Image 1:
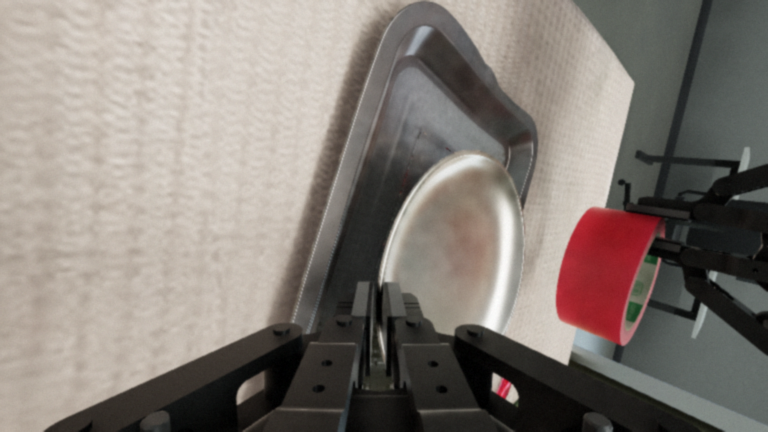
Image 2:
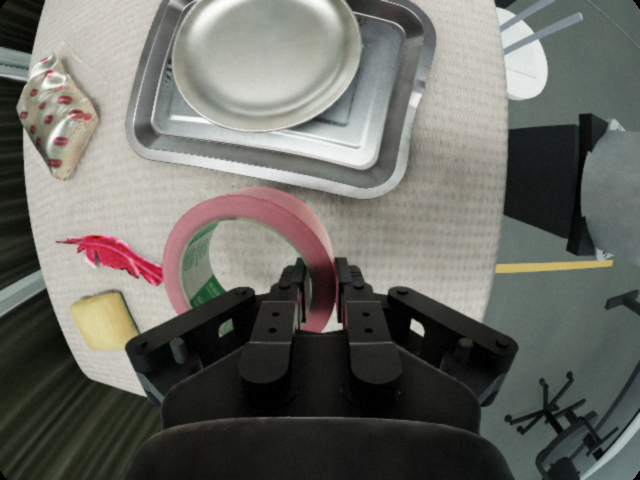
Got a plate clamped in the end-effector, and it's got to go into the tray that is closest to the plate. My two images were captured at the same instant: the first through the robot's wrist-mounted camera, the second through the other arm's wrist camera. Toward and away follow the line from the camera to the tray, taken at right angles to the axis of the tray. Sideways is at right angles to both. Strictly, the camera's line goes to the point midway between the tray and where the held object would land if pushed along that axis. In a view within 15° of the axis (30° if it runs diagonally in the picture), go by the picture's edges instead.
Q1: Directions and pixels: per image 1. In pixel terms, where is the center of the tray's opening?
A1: (435, 264)
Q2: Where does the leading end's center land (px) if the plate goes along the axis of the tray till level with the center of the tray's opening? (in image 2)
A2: (269, 54)
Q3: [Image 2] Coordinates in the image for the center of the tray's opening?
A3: (266, 62)
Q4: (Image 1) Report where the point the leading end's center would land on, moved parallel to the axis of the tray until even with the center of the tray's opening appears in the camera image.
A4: (428, 262)
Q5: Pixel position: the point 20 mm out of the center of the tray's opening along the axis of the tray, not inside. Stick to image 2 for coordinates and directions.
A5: (261, 54)
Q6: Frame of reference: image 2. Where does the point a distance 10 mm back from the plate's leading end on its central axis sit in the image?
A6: (263, 41)
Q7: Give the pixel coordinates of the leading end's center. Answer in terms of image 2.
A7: (265, 47)
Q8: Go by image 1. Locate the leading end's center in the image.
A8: (450, 270)
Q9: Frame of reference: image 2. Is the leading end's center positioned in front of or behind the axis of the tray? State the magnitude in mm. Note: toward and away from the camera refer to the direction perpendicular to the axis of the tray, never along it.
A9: Behind, 6 mm
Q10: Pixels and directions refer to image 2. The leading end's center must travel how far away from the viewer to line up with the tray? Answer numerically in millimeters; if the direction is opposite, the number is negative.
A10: -6
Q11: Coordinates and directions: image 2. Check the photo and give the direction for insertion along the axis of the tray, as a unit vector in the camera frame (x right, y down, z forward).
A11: [0.00, -0.28, 0.96]
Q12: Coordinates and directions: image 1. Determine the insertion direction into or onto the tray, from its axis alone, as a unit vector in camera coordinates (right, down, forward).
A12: [-0.68, -0.20, 0.71]
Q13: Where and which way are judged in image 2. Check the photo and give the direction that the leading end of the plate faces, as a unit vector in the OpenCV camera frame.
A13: [-0.08, -0.28, 0.96]
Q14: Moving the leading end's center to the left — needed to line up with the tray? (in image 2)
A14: Yes
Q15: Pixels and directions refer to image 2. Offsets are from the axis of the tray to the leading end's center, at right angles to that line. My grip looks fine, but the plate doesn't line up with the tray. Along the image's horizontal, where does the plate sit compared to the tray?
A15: To the right of it.
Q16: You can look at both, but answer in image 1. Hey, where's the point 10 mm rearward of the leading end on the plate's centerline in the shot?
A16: (464, 274)
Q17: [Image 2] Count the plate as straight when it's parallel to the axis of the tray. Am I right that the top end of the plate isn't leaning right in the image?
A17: No
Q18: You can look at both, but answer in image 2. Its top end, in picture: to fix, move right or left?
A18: left
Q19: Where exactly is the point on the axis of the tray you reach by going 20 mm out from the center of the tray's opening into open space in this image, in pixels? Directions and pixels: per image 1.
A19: (461, 274)
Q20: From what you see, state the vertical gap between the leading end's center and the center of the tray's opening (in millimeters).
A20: 17 mm
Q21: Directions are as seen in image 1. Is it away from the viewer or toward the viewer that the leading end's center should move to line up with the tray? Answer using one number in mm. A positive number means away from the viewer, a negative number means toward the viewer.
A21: 8
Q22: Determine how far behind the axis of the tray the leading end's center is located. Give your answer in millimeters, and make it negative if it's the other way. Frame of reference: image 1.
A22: -8
